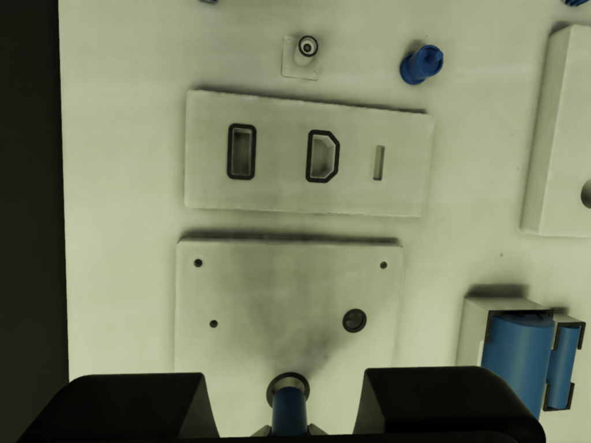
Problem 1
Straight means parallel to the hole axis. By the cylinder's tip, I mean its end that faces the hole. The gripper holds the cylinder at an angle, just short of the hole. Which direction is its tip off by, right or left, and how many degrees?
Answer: Right, 10 degrees
